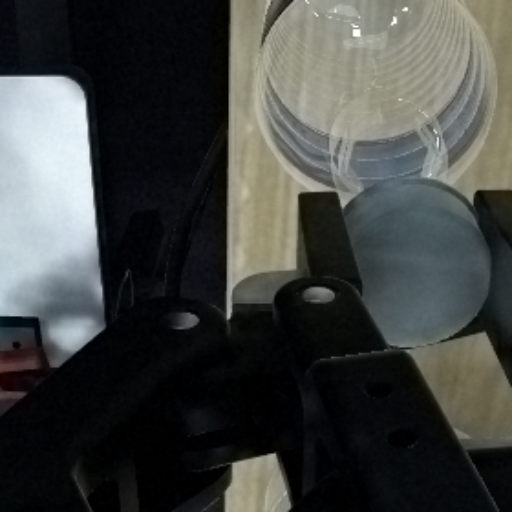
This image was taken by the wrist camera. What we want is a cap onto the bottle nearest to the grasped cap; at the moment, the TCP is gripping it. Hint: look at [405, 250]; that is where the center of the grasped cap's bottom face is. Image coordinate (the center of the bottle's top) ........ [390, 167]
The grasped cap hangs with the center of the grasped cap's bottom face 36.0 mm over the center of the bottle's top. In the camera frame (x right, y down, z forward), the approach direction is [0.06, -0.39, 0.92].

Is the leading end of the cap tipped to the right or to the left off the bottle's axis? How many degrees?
5° left

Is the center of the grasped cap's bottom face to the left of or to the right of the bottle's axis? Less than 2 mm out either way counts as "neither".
neither

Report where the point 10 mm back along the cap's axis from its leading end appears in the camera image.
[415, 276]

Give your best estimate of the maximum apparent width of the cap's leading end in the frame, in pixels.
161

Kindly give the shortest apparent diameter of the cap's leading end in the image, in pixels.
142

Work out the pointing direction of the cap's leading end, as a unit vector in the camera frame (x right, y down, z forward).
[-0.01, -0.34, 0.94]

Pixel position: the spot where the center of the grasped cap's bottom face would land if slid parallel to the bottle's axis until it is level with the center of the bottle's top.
[390, 168]

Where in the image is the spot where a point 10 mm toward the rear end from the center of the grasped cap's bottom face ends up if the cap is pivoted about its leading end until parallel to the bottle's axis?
[410, 279]

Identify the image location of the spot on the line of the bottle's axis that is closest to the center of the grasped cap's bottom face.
[405, 249]
